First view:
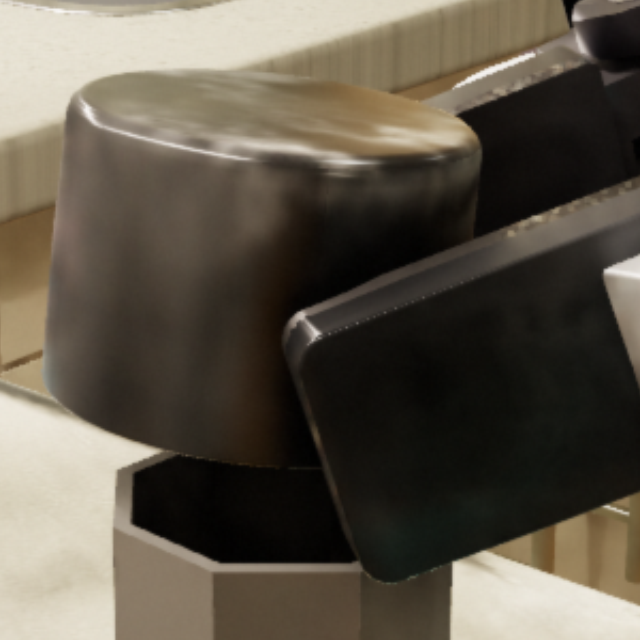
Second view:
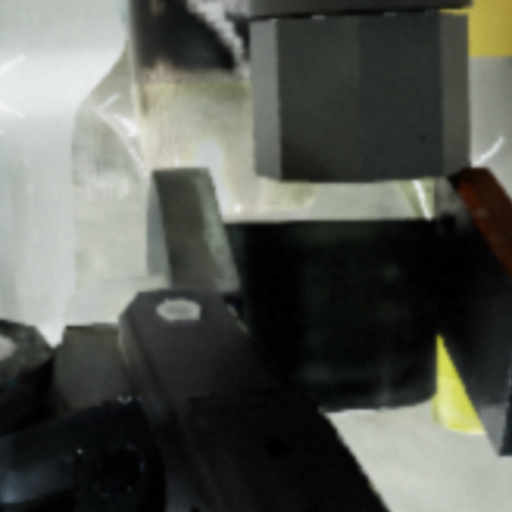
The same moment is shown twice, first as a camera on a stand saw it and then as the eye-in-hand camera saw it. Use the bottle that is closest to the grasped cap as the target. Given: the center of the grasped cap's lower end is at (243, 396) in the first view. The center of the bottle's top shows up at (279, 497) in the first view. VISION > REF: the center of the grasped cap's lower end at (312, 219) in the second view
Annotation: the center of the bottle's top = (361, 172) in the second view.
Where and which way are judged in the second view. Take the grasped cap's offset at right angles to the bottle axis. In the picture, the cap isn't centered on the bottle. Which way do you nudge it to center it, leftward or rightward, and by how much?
Rightward, 6.7 mm
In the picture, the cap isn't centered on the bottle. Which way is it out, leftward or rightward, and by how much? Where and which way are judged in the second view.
Leftward, 6.7 mm
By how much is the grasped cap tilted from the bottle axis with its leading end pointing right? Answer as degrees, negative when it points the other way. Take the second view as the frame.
0
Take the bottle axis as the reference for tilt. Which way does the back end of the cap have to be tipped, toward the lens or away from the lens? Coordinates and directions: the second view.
Away from the lens
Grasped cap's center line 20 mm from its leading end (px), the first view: (271, 162)
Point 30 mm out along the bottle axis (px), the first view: (280, 140)
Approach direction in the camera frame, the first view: [0.04, 0.94, 0.33]
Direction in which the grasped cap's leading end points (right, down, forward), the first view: [-0.08, 0.95, 0.29]
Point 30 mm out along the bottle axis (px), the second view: (367, 389)
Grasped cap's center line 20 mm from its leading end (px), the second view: (316, 366)
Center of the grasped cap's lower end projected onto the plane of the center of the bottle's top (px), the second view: (310, 173)
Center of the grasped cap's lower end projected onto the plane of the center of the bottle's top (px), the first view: (243, 466)
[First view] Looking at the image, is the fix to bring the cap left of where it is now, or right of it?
The fix is to bring it right.
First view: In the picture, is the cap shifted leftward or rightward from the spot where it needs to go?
It's shifted leftward.
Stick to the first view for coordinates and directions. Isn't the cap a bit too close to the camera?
No
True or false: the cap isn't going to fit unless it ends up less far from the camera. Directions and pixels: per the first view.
True
